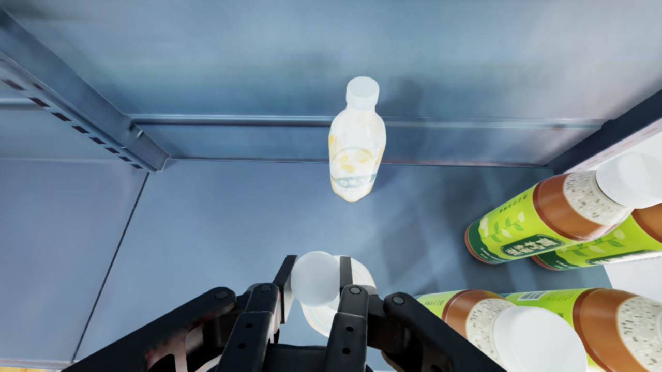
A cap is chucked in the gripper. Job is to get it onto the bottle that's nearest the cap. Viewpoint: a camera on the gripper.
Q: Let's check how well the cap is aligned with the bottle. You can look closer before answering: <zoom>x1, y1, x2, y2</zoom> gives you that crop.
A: <zoom>250, 210, 390, 350</zoom>
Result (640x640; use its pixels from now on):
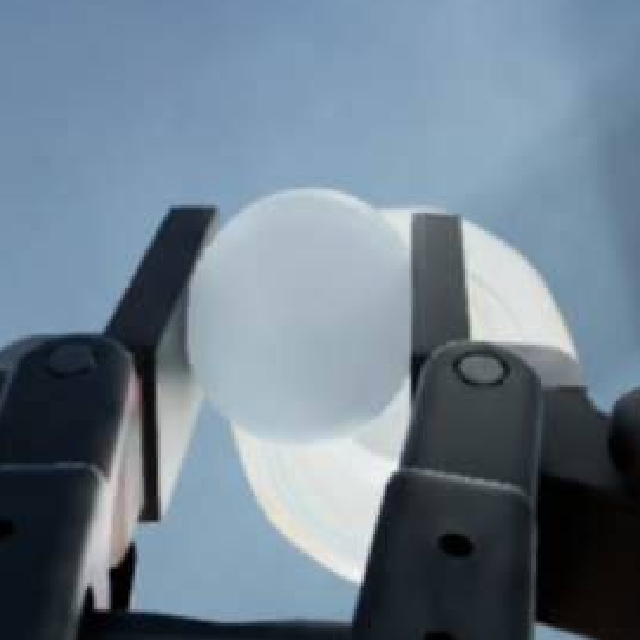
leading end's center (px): (310, 302)
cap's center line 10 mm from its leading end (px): (304, 314)
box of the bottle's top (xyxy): [315, 271, 496, 467]
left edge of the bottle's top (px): (314, 366)
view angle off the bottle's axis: 1.9°
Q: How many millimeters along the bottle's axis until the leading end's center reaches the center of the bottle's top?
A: Hard to tell when looking along the axis: roughly 0 to 14 mm. A side view would settle it.
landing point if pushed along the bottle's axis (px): (313, 306)
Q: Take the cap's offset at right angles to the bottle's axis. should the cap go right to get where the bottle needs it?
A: yes
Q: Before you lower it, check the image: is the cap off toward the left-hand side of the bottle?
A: Yes
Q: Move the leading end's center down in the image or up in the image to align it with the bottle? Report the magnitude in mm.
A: 7.8 mm down
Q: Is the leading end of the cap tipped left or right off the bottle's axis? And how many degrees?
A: 0.4° left
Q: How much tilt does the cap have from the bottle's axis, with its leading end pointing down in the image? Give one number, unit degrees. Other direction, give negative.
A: -12.6
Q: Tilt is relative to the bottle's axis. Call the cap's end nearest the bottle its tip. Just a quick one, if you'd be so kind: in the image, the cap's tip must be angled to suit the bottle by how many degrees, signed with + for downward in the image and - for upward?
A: +12.6°
